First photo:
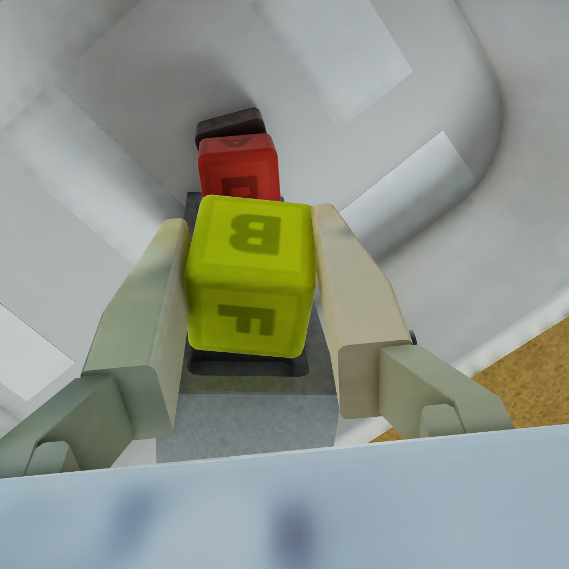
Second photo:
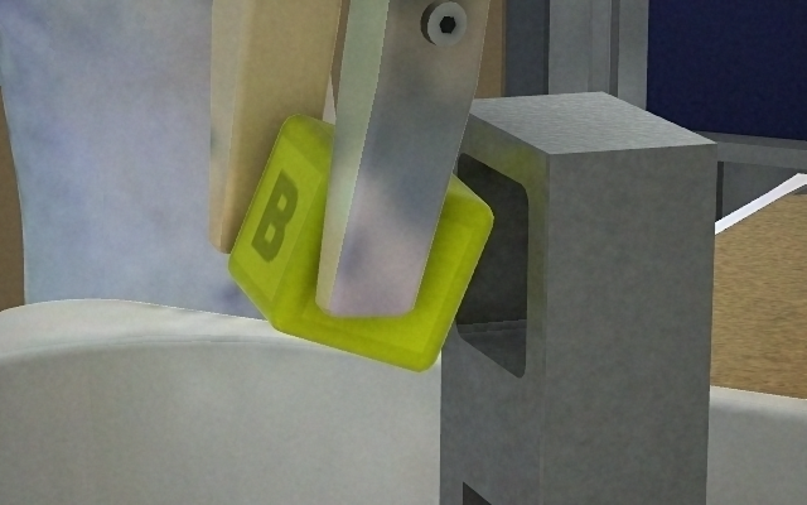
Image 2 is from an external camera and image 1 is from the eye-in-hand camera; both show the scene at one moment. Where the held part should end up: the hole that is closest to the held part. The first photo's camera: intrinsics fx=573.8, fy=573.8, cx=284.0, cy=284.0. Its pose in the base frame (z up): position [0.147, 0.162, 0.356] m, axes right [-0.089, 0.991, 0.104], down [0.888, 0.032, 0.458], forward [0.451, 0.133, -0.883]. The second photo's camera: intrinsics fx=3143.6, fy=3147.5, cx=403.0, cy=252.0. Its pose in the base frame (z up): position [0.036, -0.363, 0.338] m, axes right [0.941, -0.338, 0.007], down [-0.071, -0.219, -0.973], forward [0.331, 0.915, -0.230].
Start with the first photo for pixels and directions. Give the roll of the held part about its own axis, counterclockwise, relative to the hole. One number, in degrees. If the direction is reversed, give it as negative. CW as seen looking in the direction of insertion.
-6
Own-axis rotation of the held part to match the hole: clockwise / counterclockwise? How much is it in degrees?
6 degrees counterclockwise
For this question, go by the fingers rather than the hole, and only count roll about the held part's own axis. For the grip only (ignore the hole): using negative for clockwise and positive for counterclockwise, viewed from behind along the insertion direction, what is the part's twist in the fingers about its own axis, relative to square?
-6°
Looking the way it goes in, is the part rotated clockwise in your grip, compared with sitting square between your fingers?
Yes
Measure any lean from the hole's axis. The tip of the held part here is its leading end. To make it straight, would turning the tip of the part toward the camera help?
Yes
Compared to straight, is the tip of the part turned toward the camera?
No
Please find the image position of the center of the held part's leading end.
[249, 313]
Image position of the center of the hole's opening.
[247, 341]
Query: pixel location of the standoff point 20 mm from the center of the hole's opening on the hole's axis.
[251, 287]
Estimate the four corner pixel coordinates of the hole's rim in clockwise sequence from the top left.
[192, 311], [296, 314], [311, 376], [186, 375]
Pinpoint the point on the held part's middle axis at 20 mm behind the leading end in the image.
[252, 270]
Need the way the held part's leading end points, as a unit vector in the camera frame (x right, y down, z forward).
[-0.09, 0.67, 0.74]
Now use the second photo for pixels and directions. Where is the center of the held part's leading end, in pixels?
[438, 267]
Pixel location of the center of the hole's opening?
[490, 263]
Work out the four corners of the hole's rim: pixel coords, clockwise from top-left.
[457, 149], [529, 188], [525, 383], [455, 333]
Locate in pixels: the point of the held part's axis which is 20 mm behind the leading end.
[345, 238]
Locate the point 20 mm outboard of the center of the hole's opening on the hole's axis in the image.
[391, 271]
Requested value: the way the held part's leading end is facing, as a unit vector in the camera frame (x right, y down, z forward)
[0.87, 0.27, 0.42]
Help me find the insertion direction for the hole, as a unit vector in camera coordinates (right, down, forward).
[0.94, -0.07, 0.33]
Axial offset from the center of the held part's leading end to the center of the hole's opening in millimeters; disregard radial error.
10.6 mm
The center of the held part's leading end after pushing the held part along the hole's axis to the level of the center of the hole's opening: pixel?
[490, 263]
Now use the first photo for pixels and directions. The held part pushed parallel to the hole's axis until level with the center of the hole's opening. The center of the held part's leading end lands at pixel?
[247, 342]
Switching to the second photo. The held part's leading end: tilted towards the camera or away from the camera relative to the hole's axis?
away
